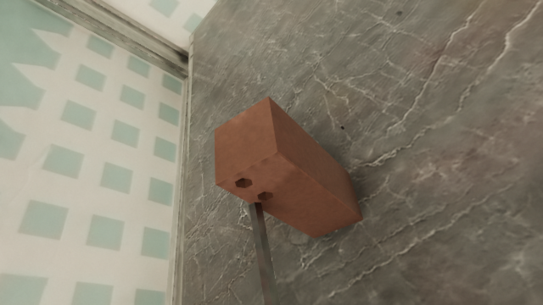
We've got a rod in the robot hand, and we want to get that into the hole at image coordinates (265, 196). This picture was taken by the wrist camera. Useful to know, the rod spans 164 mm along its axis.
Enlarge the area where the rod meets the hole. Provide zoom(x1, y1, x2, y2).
zoom(200, 180, 310, 290)
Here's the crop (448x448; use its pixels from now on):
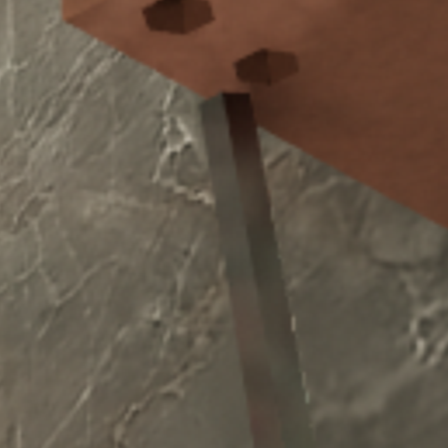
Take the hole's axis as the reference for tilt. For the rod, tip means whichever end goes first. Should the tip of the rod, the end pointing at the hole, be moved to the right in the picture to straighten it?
Yes
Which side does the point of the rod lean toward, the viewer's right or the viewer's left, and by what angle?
The viewer's left, 3.8°
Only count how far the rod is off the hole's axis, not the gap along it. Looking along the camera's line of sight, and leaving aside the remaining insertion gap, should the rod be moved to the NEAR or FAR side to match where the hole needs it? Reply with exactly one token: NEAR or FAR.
NEAR
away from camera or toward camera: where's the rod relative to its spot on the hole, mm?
away from camera, 2.1 mm
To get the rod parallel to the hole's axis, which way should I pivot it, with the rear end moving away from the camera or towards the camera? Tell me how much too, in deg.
1.0° away
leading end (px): [226, 105]
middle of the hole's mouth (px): [266, 67]
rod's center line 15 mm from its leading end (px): [254, 264]
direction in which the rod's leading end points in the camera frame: [-0.18, -0.77, 0.62]
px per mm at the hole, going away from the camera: 5.7
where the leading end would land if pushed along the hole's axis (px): [224, 83]
